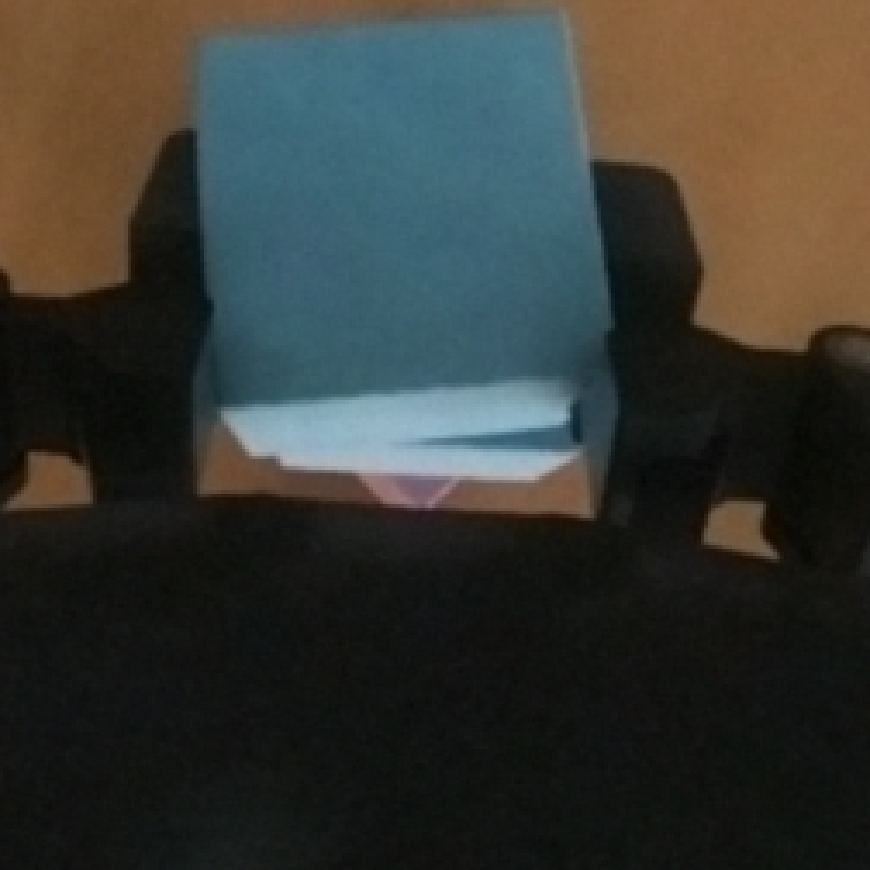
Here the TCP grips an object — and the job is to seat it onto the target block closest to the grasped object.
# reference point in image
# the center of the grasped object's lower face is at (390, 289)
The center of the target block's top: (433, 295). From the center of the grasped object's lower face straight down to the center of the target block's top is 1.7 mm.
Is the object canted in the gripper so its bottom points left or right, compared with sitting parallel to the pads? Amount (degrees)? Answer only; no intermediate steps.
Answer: 0°
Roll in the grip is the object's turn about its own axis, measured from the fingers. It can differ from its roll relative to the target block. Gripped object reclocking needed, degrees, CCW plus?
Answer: -10°
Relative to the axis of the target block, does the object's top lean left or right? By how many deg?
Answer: left, 2°
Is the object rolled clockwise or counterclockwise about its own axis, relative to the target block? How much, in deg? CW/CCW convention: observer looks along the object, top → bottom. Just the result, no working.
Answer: counterclockwise, 9°
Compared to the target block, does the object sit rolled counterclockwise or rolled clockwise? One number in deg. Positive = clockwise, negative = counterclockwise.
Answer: -9
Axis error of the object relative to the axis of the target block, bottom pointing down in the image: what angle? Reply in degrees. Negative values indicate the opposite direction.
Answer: 0
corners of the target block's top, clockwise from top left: (291, 138), (588, 159), (582, 455), (268, 438)
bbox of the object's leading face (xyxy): [225, 130, 564, 457]
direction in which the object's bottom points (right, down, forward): [-0.08, 0.31, 0.95]
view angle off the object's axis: 13°
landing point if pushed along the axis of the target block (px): (389, 293)
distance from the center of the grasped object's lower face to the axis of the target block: 4.3 mm
